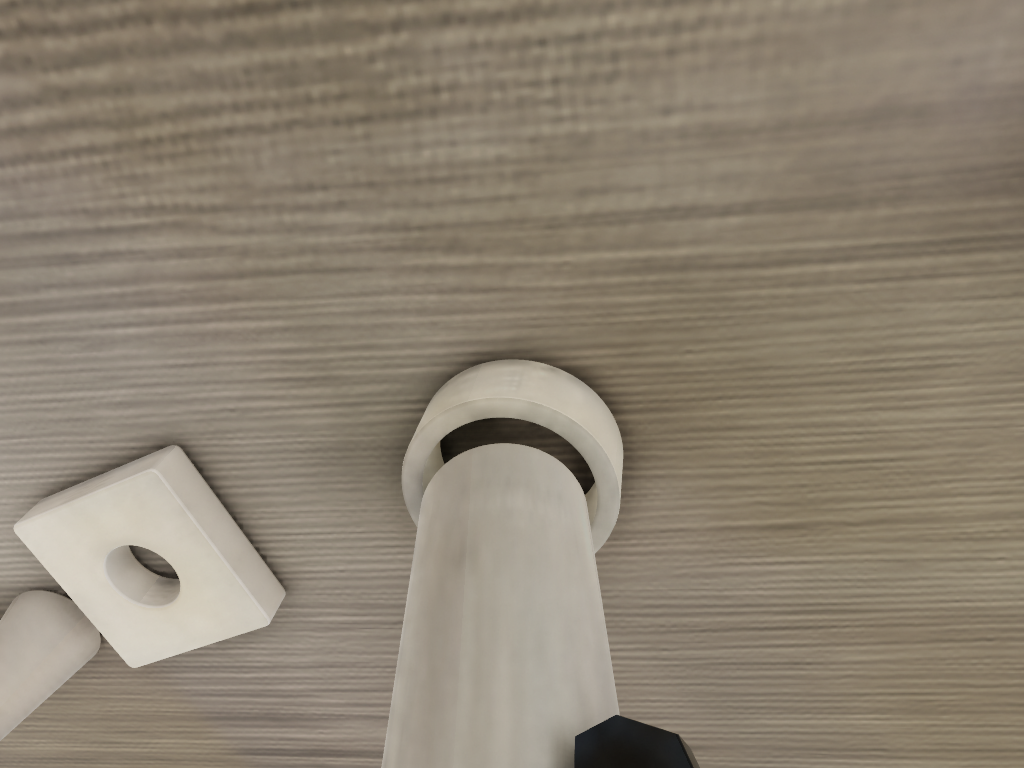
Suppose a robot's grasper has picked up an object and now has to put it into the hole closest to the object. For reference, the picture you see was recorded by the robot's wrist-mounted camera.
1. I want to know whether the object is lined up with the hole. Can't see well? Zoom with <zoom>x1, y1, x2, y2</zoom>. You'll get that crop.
<zoom>230, 148, 850, 768</zoom>
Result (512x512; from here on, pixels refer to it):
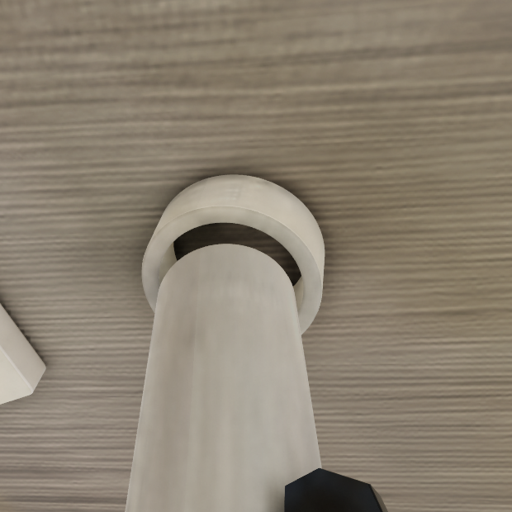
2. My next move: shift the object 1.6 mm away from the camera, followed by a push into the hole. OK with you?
No. Tilt the object's back end 9° left and 4° away from the camera, pivoting on its leading end. Then make that move, and guide it straight in.
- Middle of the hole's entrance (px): (229, 286)
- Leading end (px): (226, 301)
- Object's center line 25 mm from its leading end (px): (226, 379)
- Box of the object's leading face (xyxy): [157, 241, 294, 355]
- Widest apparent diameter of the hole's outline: 146 px
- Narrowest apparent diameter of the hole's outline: 118 px
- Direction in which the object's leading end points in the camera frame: [-0.01, -0.44, 0.90]
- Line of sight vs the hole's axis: 37°
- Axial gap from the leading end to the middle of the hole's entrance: 7.4 mm
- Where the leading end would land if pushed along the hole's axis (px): (231, 281)
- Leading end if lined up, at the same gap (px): (224, 306)
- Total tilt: 10°
